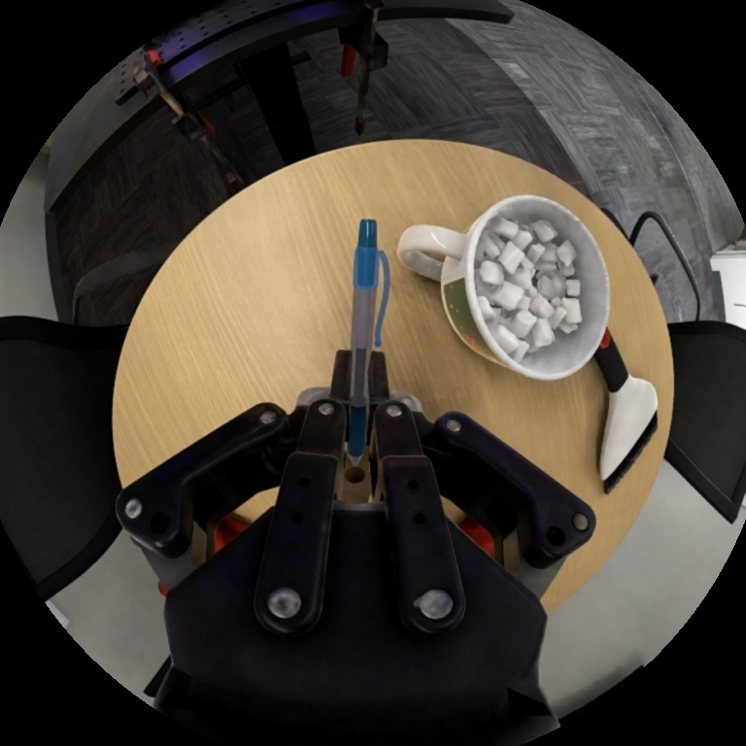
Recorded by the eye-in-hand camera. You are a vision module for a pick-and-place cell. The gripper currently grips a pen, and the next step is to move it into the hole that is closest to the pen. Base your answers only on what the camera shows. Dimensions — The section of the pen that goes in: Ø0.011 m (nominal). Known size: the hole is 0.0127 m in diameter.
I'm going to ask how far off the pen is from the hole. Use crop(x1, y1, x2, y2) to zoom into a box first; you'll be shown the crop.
crop(290, 400, 390, 500)
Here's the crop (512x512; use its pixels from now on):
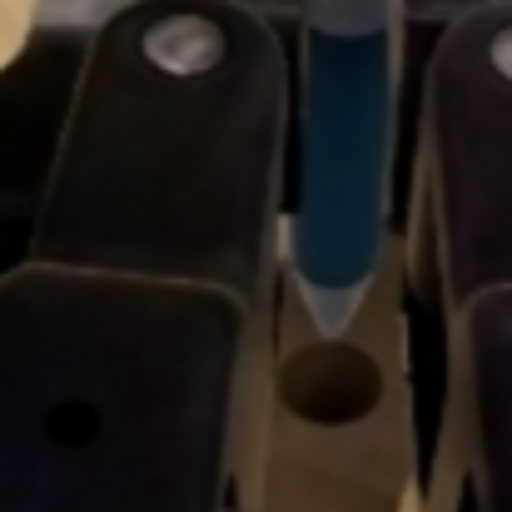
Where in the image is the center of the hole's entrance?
[330, 382]
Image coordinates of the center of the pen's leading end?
[330, 333]
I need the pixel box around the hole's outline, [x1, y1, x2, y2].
[277, 341, 382, 425]
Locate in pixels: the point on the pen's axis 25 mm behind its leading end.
[337, 197]
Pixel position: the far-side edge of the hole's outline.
[332, 341]
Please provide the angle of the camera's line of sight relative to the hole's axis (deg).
35 degrees
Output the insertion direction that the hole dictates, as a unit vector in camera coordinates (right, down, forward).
[-0.08, 0.83, 0.55]
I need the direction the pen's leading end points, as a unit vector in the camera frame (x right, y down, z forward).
[-0.08, 0.83, 0.55]
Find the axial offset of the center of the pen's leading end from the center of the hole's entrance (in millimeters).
1.0 mm
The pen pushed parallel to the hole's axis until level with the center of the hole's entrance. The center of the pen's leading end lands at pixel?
[330, 338]
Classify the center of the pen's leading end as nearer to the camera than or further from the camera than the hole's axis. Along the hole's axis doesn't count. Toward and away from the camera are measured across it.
Further
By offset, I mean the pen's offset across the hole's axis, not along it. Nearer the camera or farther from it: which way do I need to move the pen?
Nearer the camera.
